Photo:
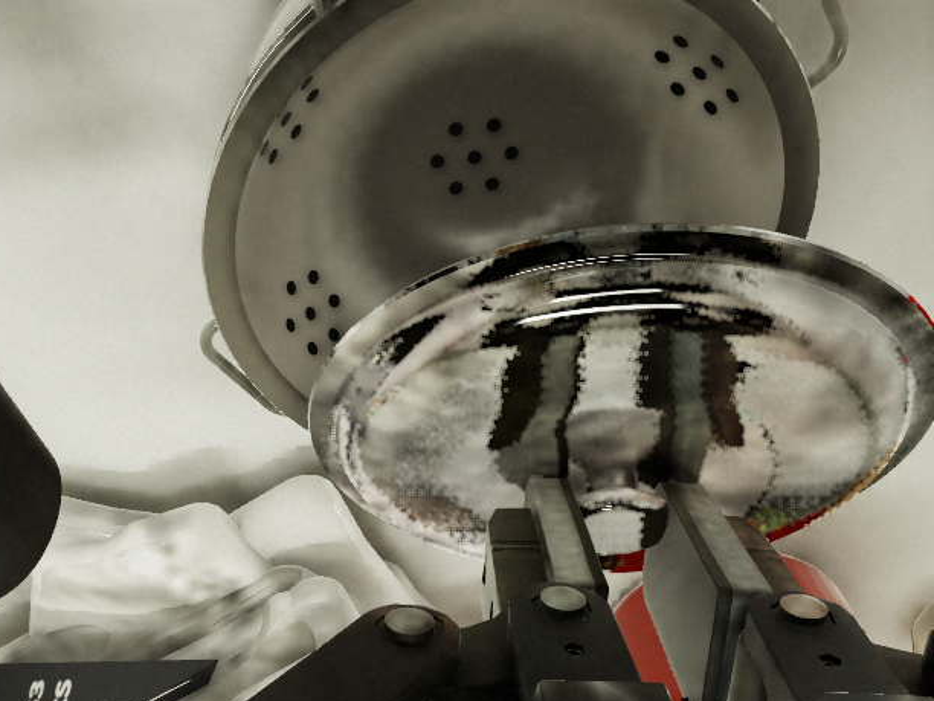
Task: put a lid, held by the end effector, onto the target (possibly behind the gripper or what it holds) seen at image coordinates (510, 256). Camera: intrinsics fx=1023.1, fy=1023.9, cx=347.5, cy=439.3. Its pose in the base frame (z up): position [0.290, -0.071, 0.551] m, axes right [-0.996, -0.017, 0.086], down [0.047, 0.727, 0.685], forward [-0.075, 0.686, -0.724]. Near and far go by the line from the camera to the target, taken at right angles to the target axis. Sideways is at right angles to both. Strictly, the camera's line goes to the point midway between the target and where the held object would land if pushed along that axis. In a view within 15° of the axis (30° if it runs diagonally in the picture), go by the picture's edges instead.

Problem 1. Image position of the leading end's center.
[607, 430]
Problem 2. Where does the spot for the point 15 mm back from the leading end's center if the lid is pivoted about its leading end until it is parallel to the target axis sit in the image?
[633, 498]
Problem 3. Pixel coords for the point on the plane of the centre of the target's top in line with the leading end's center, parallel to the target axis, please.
[573, 346]
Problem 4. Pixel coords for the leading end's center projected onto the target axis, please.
[540, 338]
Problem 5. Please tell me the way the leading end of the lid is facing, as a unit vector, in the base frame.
[-0.13, -0.27, -0.96]
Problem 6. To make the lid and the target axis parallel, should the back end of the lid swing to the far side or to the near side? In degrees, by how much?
Near side, 11°
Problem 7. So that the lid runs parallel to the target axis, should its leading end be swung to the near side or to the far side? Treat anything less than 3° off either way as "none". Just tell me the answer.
Far side
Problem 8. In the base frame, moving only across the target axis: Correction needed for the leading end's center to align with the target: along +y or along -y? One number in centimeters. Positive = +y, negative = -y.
-1.95
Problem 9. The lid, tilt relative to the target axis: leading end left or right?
Right
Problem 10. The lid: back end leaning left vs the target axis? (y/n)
Yes
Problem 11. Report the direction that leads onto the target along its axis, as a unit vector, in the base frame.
[0.00, 0.00, -1.00]
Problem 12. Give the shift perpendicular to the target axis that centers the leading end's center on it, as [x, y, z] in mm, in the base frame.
[13.9, -19.5, 0.0]
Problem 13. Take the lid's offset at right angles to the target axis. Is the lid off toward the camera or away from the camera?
away from the camera
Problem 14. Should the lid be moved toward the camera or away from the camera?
toward the camera
